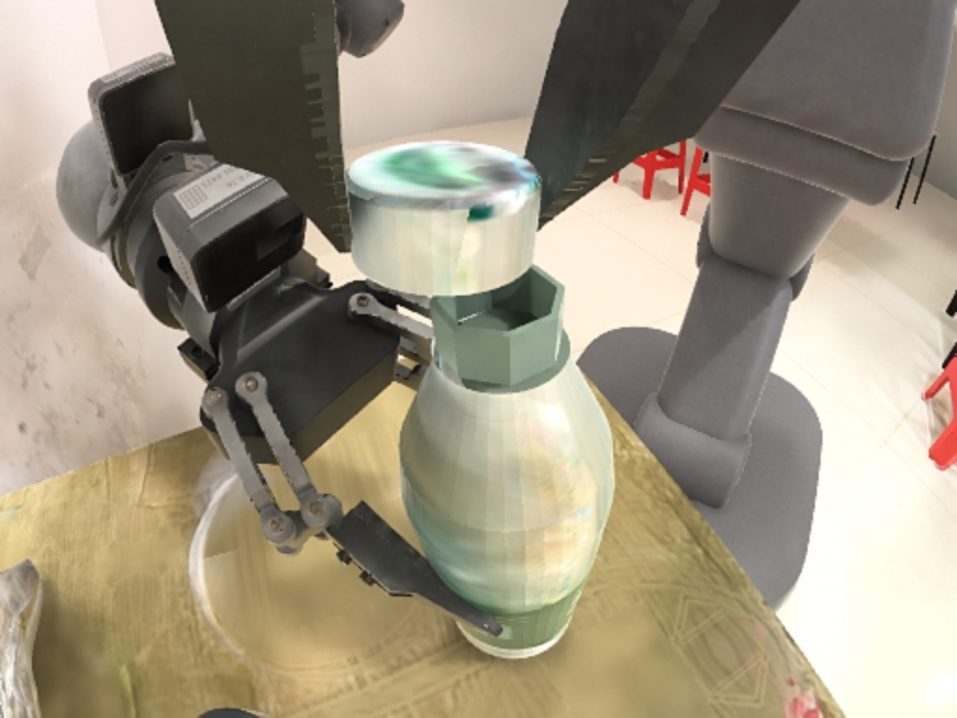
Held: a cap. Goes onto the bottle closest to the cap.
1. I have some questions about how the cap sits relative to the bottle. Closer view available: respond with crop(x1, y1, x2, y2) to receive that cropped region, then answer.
crop(270, 80, 690, 500)
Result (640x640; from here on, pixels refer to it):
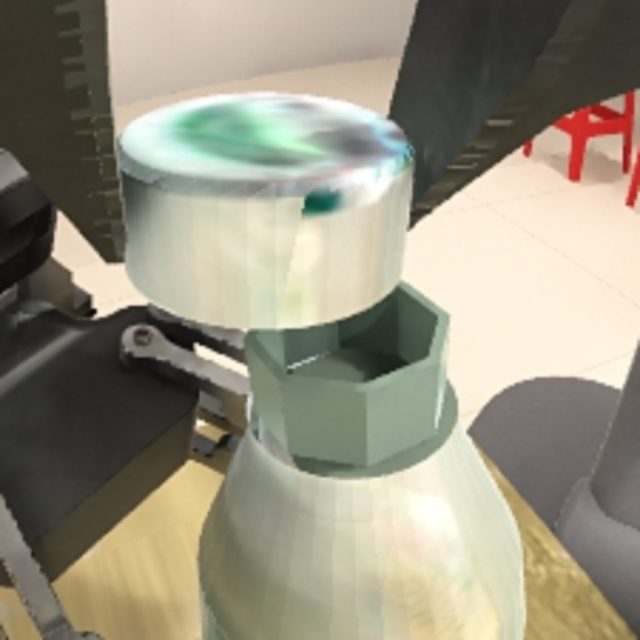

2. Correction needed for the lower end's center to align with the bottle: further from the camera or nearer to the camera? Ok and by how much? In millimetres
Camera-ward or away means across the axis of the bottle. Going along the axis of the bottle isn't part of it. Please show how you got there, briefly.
Lower end at (263, 255), bottle at (348, 325)
Gap along the axis ≈ 11.2 mm
Pushed straight on, it lands at (273, 339)
Its miss has a component of 7.9 px nearer to the camera
Scale that way ≈ 4.79 px/mm
Offset = 7.9 / 4.79 = 1.6 mm
Final answer: further, 1.6 mm

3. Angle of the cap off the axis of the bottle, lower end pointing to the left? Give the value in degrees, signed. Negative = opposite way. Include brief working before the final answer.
Lower end at (263, 255)
10 mm back along its center line: (263, 169)
If it were straight, that would be at (253, 170)
The difference has a component of 9.8 px to the right
At about 9.85 px/mm, that's 9.8 / 9.85 = 1.0 mm
Its top leans asin(1.0 / 10) = 6° that way, so its lower end points to the left
Final answer: 6

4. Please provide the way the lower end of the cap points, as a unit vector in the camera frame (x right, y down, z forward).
[-0.04, 0.74, 0.67]

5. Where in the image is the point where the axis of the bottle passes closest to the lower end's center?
(344, 242)
